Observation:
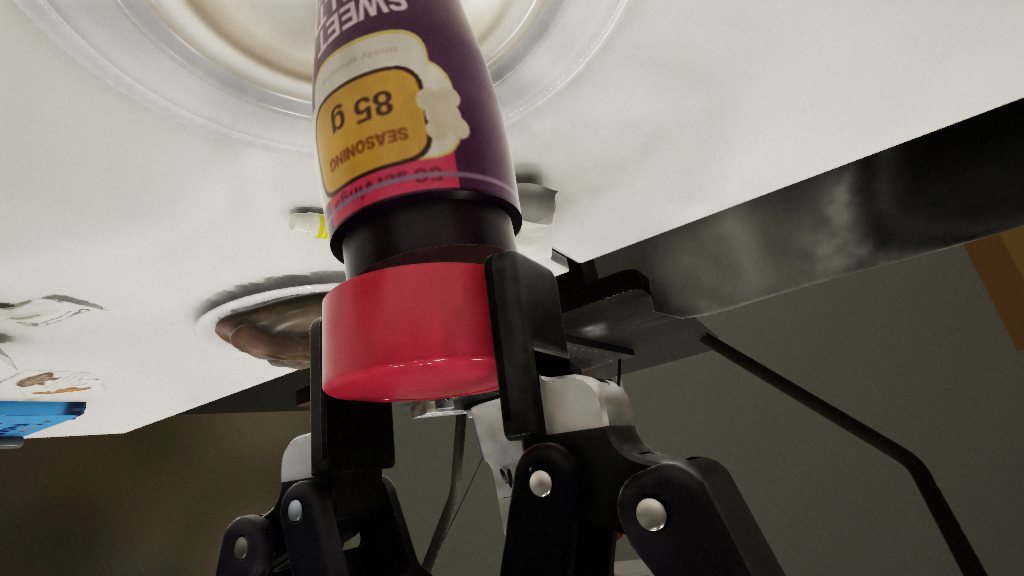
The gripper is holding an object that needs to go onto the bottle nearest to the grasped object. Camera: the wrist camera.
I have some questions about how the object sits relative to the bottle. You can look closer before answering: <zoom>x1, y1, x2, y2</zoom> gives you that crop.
<zoom>260, 160, 570, 470</zoom>
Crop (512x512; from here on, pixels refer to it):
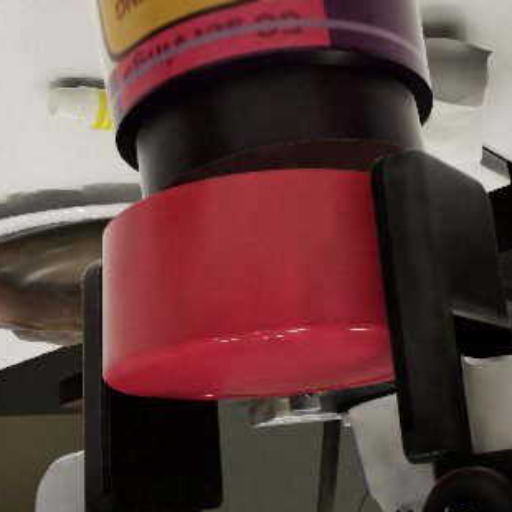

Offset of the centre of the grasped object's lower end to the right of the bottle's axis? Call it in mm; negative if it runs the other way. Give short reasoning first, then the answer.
Leading end at (282, 233), bottle at (292, 200)
Gap along the axis ≈ 4.7 mm
Pushed straight on, it lands at (277, 203)
Its miss has a component of 14.7 px to the left
Scale that way ≈ 6.82 px/mm
Offset = 14.7 / 6.82 = 2.2 mm
Answer: -2.2

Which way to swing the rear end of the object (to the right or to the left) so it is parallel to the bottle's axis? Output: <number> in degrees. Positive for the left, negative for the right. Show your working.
Leading end at (282, 233)
20 mm back along its center line: (292, 369)
If it were straight, that would be at (304, 367)
The difference has a component of 12.7 px to the left
At about 7.27 px/mm, that's 12.7 / 7.27 = 1.7 mm
Its rear end leans asin(1.7 / 20) = 5° that way, so its leading end points to the right
Answer: -5

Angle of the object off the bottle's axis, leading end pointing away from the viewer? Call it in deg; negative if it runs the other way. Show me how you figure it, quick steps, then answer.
If it were straight, the object would be seen about 72° from end-on
It's seen about 72° from end-on
Its rear end leans 72 - 72 = 0°
Answer: 0
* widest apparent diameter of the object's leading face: 348 px
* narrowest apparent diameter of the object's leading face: 109 px
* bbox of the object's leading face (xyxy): [103, 167, 450, 279]
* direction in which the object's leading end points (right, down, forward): [-0.12, -0.94, 0.32]
